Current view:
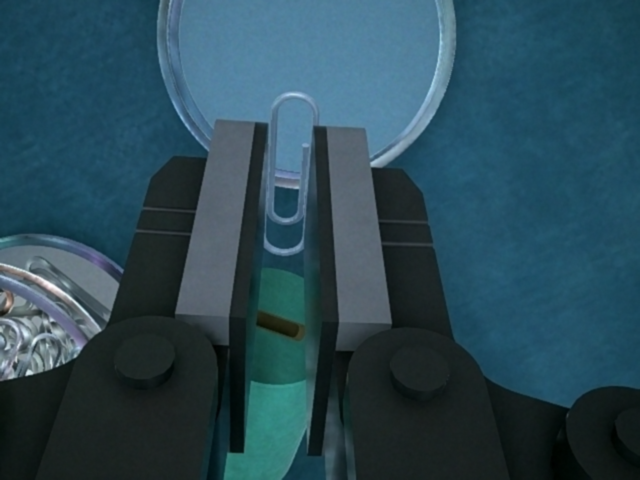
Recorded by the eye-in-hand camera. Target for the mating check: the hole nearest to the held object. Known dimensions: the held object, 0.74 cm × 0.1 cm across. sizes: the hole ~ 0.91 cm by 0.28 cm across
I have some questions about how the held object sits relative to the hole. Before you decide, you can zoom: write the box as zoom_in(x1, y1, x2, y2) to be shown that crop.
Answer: zoom_in(120, 60, 470, 410)
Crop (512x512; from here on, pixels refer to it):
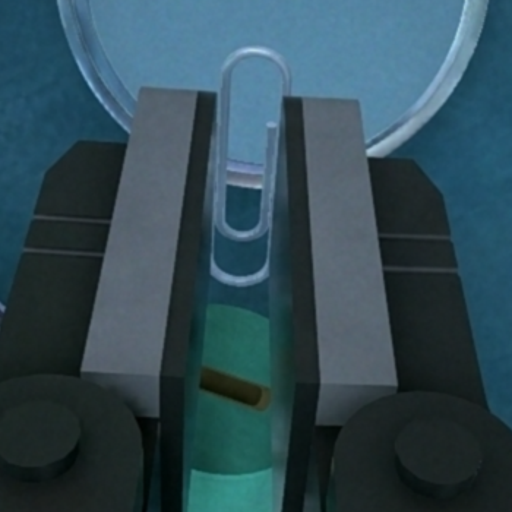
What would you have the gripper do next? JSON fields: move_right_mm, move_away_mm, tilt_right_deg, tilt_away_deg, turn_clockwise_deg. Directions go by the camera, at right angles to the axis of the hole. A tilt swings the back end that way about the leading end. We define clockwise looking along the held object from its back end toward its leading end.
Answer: {"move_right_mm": 1.1, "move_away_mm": -4.0, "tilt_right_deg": 9, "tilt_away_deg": -5, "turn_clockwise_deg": 13}
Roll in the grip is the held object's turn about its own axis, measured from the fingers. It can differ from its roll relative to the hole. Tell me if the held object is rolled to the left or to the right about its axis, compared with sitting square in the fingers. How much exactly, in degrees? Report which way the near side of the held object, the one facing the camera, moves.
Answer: 1 degree left
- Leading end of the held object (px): (238, 284)
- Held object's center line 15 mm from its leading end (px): (245, 167)
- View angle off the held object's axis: 48 degrees
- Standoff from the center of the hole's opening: 11.8 mm
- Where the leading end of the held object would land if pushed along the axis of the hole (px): (219, 353)
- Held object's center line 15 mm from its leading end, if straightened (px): (266, 181)
